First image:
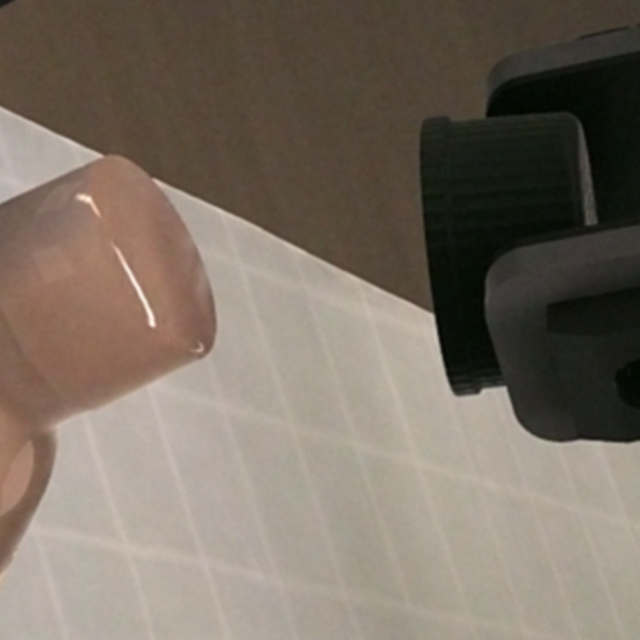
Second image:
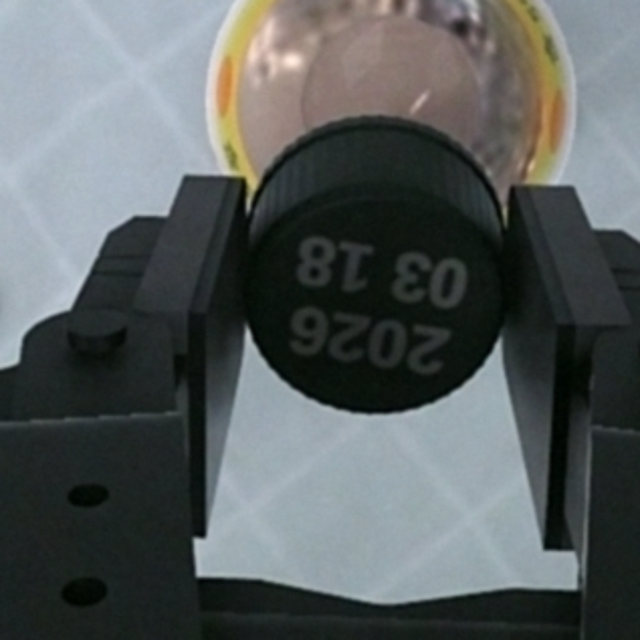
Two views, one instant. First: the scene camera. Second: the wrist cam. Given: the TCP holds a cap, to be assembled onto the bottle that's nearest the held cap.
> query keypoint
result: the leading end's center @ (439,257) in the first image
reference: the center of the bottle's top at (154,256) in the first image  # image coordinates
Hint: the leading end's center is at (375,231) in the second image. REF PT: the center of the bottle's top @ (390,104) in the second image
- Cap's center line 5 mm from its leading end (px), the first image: (485,252)
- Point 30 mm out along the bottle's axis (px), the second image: (392,105)
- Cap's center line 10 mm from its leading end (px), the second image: (375,275)
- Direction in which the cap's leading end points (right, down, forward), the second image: [0.04, -0.32, 0.95]
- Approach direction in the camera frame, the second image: [0.04, 0.07, 1.00]
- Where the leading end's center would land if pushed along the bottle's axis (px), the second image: (376,212)
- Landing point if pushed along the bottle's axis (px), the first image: (227,358)
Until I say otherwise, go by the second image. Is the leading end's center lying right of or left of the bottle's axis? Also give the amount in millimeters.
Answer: 2.1 mm left
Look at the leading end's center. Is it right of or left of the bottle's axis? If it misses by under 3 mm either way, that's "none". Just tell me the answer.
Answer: none
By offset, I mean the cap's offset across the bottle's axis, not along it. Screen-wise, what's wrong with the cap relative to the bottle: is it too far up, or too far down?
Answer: It's too far down on the screen.
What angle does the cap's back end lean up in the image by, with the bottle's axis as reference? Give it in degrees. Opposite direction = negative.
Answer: -23.2
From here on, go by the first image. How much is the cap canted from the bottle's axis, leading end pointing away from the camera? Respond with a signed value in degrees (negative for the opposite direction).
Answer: -12.8
